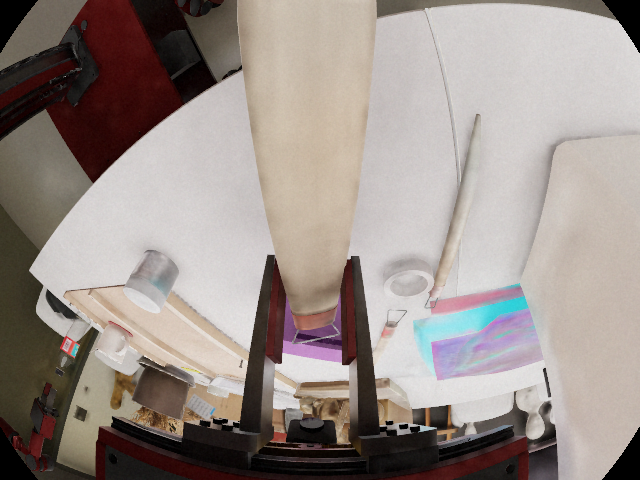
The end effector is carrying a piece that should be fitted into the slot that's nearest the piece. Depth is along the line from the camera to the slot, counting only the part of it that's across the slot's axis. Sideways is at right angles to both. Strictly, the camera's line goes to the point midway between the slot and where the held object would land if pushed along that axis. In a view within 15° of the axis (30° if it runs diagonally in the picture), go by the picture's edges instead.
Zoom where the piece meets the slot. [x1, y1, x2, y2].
[200, 180, 410, 390]
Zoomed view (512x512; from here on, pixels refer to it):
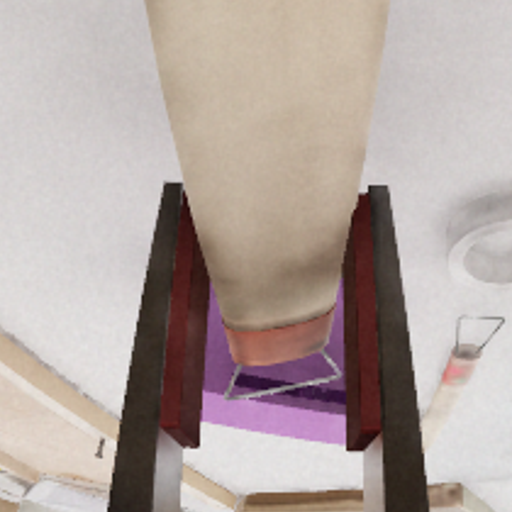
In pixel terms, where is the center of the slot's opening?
(293, 389)
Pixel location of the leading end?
(283, 389)
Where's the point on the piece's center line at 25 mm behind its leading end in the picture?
(282, 370)
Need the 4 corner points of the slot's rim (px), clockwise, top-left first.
(232, 371), (355, 392), (353, 405), (229, 384)
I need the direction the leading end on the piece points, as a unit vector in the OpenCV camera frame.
[-0.01, 0.58, 0.81]
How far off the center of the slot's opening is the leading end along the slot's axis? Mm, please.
8.2 mm
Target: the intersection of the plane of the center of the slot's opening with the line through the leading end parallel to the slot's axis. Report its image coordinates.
(279, 397)
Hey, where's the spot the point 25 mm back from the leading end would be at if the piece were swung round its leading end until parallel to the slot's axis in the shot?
(294, 361)
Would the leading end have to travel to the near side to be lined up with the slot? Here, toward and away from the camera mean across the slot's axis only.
No
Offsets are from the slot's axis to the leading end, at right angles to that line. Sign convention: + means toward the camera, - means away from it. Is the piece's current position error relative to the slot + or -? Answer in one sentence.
The error is +.
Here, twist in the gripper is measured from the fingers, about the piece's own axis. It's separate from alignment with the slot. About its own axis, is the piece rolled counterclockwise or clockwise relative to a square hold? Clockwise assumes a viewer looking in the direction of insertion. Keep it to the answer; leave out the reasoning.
Counterclockwise
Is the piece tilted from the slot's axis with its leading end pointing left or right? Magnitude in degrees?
5° right
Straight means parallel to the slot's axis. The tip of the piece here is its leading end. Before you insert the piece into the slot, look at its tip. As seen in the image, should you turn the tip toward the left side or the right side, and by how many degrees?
The left side, 5 degrees
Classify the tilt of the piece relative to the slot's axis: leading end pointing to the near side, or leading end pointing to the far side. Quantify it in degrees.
10° to the far side
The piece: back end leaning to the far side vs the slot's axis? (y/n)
No
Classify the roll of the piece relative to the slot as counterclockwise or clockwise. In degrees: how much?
20° counterclockwise
